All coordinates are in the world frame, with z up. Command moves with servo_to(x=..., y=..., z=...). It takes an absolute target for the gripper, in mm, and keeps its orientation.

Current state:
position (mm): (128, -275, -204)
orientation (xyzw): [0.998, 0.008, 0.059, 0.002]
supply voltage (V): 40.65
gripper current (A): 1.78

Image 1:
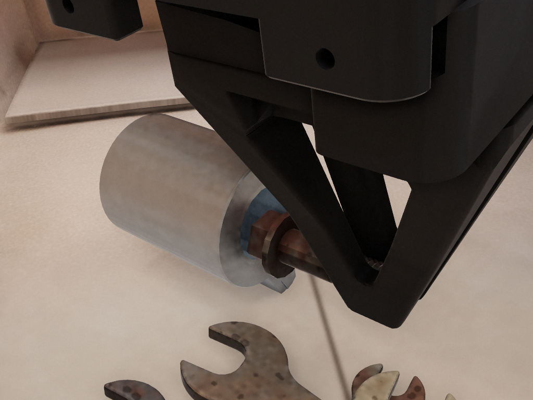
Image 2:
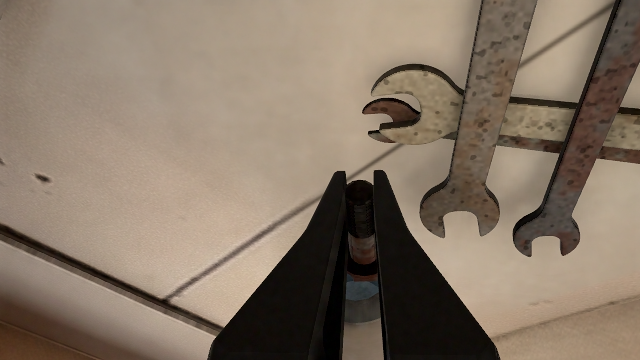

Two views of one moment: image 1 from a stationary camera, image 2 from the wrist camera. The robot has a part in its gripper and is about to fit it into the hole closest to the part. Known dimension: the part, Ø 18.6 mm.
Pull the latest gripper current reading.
1.78 A
